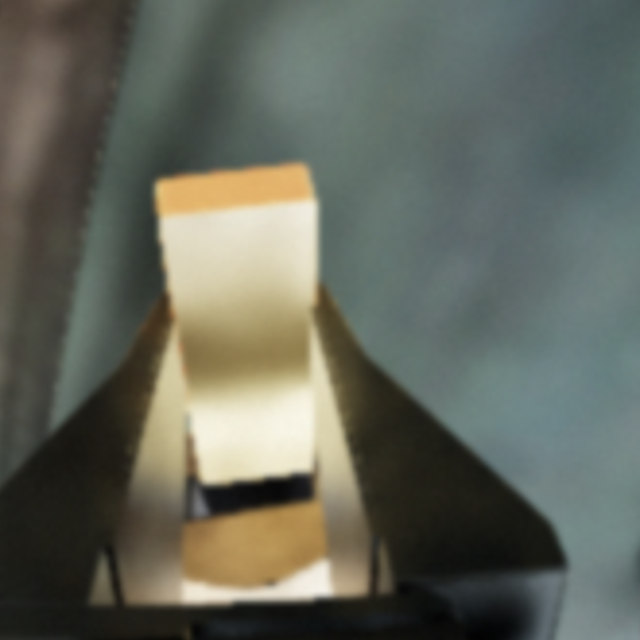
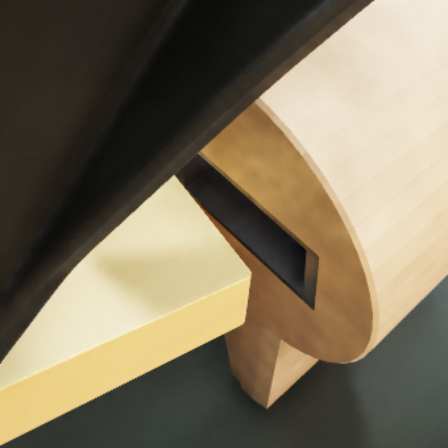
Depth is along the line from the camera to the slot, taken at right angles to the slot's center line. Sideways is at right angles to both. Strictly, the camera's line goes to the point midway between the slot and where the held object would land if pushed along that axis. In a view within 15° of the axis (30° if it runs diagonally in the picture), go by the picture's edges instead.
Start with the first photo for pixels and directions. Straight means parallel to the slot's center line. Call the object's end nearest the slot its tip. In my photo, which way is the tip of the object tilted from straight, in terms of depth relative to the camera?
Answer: Away from the camera
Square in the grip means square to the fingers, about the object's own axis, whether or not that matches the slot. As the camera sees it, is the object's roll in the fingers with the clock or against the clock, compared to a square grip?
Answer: against the clock
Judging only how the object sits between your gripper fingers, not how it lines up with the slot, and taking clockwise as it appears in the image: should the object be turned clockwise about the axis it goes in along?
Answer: Yes
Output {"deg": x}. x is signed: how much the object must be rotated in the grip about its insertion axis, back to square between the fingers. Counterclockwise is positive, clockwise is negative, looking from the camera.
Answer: {"deg": -6}
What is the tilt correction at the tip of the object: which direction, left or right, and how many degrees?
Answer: Right, 8°
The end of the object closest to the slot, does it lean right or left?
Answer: It leans left.
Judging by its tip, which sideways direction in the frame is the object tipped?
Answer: Left
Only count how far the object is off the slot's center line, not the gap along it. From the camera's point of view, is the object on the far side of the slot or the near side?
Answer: The far side
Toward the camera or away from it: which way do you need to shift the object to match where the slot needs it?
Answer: Toward
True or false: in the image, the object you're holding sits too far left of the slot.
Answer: False
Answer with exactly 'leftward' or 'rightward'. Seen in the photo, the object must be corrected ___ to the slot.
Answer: leftward
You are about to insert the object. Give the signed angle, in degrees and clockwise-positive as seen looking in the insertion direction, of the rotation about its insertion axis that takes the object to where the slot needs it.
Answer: +5°
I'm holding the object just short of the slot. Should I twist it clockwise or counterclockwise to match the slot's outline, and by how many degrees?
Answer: Clockwise, 5 degrees.
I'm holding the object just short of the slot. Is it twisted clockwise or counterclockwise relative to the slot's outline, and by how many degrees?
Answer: Counterclockwise, 5 degrees.
